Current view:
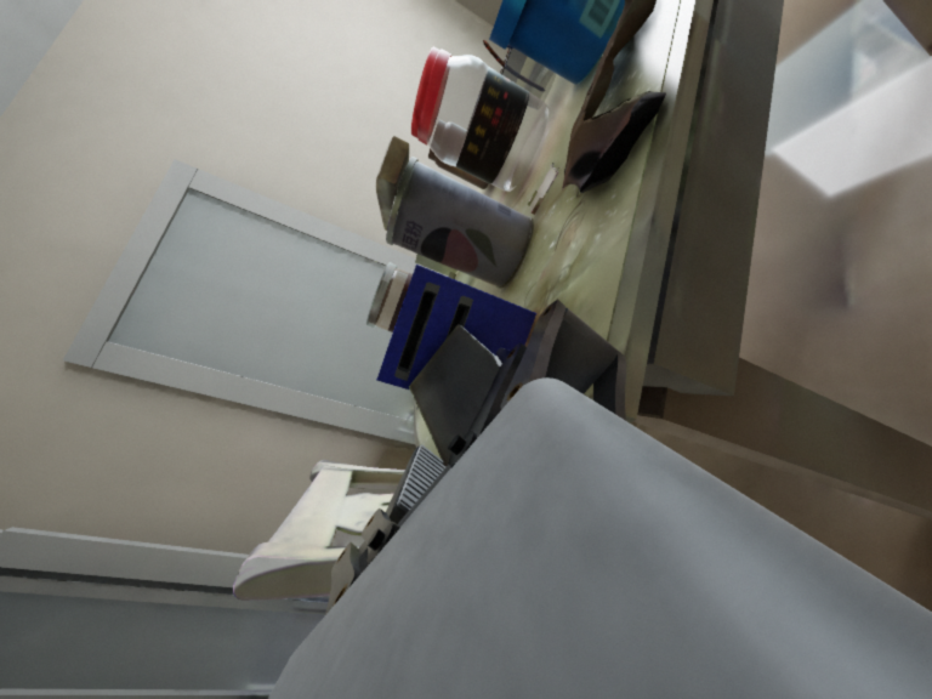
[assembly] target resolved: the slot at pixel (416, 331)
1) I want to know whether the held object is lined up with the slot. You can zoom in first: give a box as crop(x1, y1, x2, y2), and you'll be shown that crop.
crop(320, 230, 540, 450)
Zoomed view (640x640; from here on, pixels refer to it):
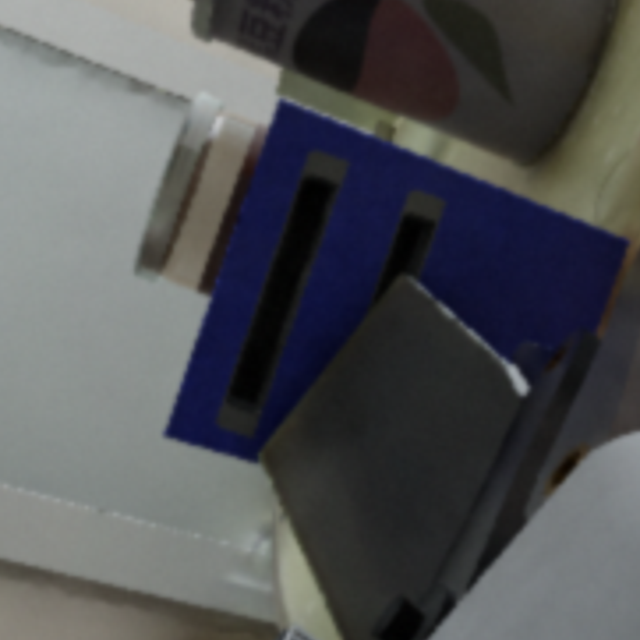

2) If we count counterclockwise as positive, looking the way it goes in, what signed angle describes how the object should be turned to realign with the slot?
16.4°
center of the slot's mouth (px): (281, 294)

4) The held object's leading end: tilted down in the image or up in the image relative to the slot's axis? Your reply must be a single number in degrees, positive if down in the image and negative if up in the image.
-17.5

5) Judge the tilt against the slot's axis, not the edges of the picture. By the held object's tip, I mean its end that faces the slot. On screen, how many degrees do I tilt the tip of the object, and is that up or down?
17.5°, down
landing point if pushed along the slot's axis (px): (331, 364)
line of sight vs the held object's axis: 32.5°
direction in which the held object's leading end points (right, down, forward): [-0.40, -0.41, 0.82]
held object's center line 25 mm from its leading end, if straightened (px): (345, 383)

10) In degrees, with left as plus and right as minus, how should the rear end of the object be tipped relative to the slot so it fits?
+11.5°

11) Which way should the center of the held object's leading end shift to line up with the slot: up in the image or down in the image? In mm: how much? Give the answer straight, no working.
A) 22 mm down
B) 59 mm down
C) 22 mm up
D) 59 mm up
C
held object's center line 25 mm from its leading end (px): (363, 408)
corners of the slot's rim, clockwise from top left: (305, 171), (338, 184), (257, 415), (224, 405)
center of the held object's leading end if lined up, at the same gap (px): (282, 296)
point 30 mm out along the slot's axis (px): (287, 302)
